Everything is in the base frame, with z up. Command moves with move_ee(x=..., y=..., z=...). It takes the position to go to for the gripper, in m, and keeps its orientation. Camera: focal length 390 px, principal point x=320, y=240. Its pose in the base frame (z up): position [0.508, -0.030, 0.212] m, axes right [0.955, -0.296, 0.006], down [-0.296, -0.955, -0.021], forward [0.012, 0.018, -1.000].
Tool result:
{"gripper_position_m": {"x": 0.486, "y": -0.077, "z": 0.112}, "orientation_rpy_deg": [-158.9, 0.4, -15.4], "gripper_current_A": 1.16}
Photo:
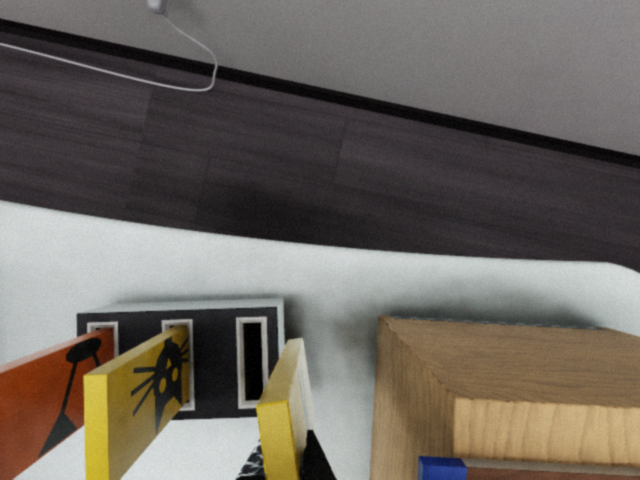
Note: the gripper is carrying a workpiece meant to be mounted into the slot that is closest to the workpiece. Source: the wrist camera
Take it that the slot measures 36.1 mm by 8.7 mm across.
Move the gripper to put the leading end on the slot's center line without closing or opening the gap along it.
move_ee(x=0.466, y=-0.066, z=0.112)
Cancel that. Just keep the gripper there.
move_ee(x=0.486, y=-0.077, z=0.112)
